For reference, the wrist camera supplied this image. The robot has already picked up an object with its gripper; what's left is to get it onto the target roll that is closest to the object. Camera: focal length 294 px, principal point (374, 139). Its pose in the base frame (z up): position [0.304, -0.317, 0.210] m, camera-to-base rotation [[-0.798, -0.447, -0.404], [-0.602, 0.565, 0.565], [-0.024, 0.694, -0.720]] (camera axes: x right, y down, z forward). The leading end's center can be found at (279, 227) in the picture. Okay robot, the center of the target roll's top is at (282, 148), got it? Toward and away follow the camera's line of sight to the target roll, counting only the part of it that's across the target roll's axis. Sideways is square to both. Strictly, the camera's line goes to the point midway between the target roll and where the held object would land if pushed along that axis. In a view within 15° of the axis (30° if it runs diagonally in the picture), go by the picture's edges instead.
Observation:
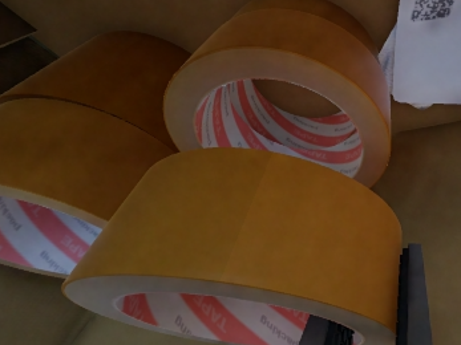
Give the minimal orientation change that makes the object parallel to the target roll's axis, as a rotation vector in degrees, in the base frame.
[4, -1, 0]
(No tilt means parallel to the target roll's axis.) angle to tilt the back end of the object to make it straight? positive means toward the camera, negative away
+3.6°
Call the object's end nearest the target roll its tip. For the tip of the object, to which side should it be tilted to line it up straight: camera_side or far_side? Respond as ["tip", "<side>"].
["tip", "far_side"]
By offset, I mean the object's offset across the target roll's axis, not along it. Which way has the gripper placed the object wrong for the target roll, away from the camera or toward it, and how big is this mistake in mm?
Away from the camera, 8.5 mm.
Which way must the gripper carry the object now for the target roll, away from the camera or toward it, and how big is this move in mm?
Toward the camera, 8.5 mm.
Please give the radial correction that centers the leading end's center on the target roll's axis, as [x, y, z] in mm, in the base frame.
[10.7, -6.0, 0.0]
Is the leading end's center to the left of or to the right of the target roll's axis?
Right
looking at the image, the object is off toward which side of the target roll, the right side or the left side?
the right side
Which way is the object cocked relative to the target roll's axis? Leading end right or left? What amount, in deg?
Right, 1.5 degrees
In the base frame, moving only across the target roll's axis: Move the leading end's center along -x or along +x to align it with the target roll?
+x
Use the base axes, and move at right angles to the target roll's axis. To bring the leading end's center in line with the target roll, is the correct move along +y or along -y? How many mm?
-y, 6.0 mm
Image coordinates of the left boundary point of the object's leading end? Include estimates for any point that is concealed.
(144, 195)
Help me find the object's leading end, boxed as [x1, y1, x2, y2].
[142, 146, 401, 272]
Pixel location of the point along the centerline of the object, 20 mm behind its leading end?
(262, 279)
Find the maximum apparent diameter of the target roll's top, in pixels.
235 px
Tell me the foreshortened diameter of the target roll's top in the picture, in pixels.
153 px
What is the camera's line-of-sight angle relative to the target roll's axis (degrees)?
48.8 degrees
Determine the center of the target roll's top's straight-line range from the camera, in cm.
14.4 cm
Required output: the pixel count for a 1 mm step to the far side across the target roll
1.4
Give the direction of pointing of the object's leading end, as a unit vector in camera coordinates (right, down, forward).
[0.07, -0.73, 0.68]
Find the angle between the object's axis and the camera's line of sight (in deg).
66.2 degrees
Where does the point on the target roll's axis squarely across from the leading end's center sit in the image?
(259, 212)
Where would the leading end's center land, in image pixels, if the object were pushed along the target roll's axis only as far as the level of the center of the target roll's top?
(297, 164)
